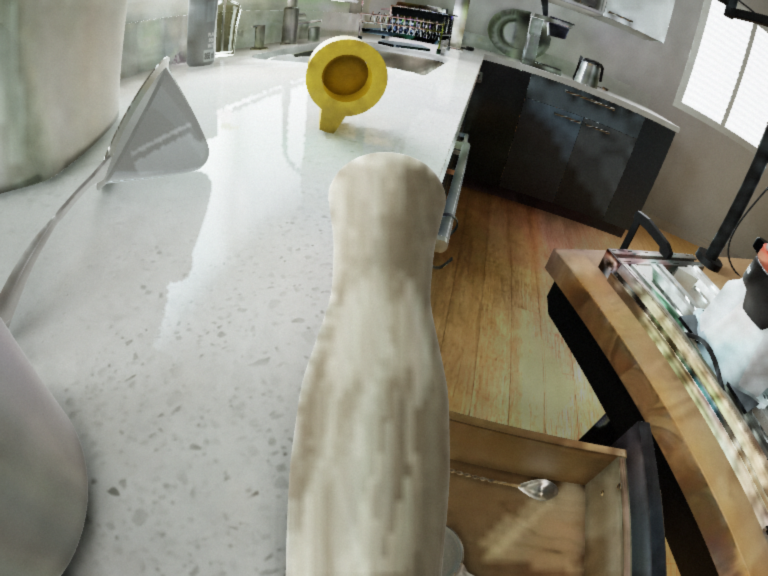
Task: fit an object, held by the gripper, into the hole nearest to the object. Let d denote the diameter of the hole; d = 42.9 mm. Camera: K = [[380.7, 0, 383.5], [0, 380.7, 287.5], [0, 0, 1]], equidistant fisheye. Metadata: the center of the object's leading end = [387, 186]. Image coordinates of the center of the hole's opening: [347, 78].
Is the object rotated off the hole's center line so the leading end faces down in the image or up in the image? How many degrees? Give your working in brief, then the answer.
Leading end at [387, 186]
50 mm back along its center line: [378, 328]
If it were straight, that would be at [424, 284]
The difference has a component of 53.6 px down in the image
At about 2.82 px/mm, that's 53.6 / 2.82 = 19.0 mm
Its rear end leans asin(19.0 / 50) = 22° that way, so its leading end points up in the image
Answer: Up, 22°

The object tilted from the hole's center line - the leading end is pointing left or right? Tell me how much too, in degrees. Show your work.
Leading end at [387, 186]
50 mm back along its center line: [378, 328]
If it were straight, that would be at [424, 284]
The difference has a component of 40.1 px left
At about 3.95 px/mm, that's 40.1 / 3.95 = 10.2 mm
Its rear end leans asin(10.2 / 50) = 12° that way, so its leading end points right
Answer: Right, 12°

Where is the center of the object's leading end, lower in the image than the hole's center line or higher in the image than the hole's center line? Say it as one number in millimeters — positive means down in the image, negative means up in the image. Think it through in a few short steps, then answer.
Leading end at [387, 186], hole at [347, 78]
Gap along the axis ≈ 219.2 mm
Pushed straight in, it lands at [343, 74]
Its miss has a component of 4.3 px up in the image
Scale that way ≈ 1.11 px/mm
Offset = 4.3 / 1.11 = 3.9 mm
Answer: -3.9
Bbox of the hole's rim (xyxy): [321, 54, 372, 102]
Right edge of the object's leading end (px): [439, 190]
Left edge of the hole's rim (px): [321, 80]
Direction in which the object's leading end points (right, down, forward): [0.05, -0.90, 0.43]
